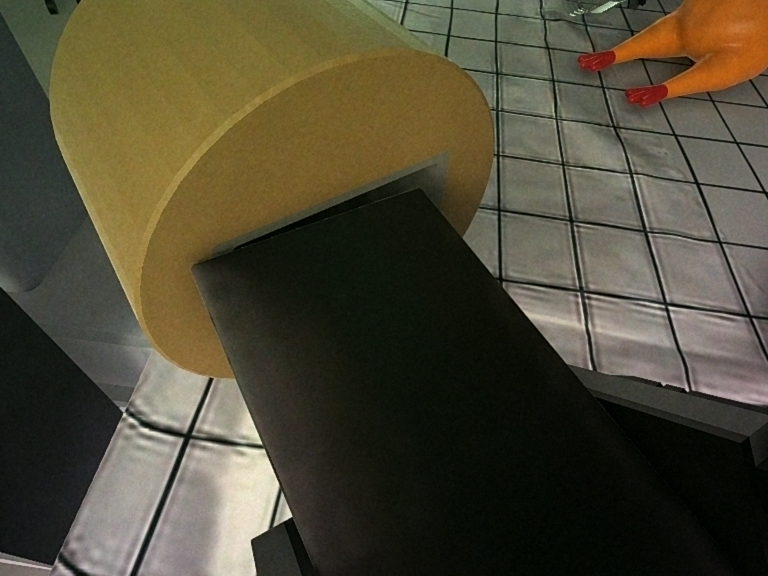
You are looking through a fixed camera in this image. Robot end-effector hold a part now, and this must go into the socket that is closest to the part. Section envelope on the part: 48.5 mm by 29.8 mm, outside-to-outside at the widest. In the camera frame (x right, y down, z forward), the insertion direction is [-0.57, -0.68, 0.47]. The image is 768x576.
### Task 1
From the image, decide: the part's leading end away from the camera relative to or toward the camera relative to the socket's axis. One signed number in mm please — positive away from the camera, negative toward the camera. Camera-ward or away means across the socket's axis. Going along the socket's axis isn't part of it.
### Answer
-5.7
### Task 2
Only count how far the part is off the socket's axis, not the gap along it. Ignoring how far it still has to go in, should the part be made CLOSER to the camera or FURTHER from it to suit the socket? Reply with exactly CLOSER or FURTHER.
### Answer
FURTHER
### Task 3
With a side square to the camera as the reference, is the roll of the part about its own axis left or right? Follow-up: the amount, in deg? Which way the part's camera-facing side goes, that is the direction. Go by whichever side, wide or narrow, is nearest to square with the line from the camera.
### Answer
Right, 15 deg
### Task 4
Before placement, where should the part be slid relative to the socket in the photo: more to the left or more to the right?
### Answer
It should be slid more to the right.
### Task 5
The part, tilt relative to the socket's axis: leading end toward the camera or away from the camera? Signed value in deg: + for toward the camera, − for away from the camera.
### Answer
-2
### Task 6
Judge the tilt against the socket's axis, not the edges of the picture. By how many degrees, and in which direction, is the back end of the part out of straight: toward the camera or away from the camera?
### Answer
2°, toward the camera
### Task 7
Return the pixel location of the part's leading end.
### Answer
[319, 267]
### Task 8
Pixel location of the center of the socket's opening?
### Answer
[345, 250]
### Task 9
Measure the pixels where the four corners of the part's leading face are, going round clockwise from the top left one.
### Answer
[187, 262], [421, 182], [408, 270], [225, 346]
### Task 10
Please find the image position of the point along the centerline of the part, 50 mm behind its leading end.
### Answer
[445, 479]
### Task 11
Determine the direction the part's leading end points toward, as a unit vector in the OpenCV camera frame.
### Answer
[-0.48, -0.72, 0.50]
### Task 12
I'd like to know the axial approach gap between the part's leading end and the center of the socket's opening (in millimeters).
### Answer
3.0 mm
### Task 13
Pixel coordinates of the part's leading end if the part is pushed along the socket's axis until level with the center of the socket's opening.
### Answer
[312, 258]
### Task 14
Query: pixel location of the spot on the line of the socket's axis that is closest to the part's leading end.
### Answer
[353, 259]
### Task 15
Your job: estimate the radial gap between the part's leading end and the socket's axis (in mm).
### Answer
9.1 mm
